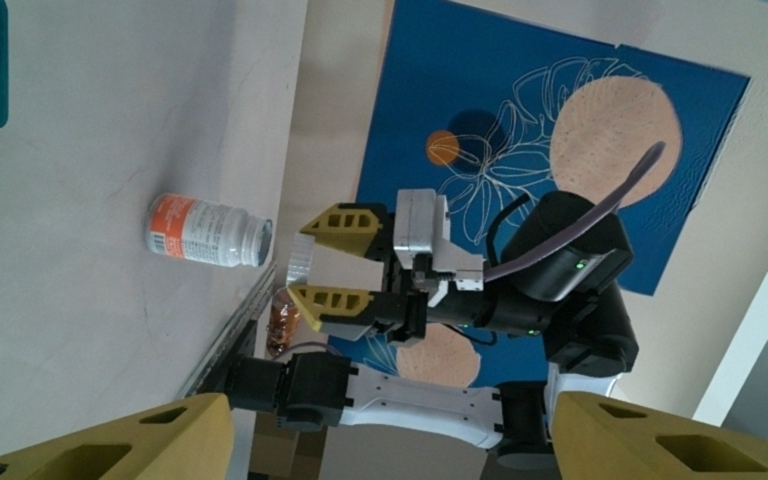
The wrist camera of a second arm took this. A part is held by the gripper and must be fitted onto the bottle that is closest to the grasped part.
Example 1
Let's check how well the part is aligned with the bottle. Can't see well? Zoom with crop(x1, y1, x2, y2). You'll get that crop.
crop(200, 200, 330, 330)
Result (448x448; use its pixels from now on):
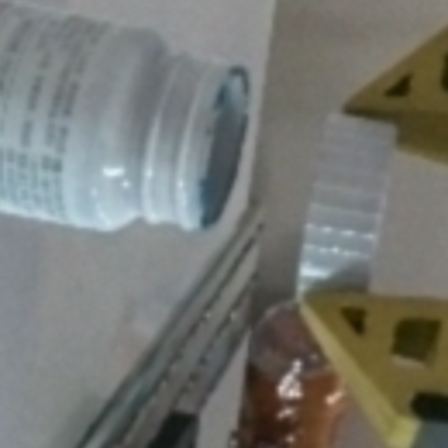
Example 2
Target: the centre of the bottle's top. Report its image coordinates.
(227, 147)
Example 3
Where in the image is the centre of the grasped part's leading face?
(312, 206)
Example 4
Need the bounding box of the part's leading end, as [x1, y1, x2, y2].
[295, 112, 329, 300]
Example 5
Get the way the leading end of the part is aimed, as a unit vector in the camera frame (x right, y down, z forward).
[-0.97, -0.17, -0.16]
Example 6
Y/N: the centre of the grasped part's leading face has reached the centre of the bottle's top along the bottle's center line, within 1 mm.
No
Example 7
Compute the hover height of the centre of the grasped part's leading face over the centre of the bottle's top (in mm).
18
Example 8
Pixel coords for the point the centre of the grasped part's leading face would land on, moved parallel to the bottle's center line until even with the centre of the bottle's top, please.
(231, 190)
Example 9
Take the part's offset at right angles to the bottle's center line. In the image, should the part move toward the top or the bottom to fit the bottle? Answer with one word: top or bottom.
top
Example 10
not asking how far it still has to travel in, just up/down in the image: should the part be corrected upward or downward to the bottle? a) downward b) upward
b
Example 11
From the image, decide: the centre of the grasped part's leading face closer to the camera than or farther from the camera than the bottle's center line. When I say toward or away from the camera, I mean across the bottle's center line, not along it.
Farther
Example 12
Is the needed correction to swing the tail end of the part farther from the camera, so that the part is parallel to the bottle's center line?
No
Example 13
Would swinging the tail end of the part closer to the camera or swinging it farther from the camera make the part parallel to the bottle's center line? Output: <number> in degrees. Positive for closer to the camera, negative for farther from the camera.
6
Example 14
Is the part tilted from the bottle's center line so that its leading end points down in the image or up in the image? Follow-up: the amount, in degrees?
2° down
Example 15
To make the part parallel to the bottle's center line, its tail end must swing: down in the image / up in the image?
Down
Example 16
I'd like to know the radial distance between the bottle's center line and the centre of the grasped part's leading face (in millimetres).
17
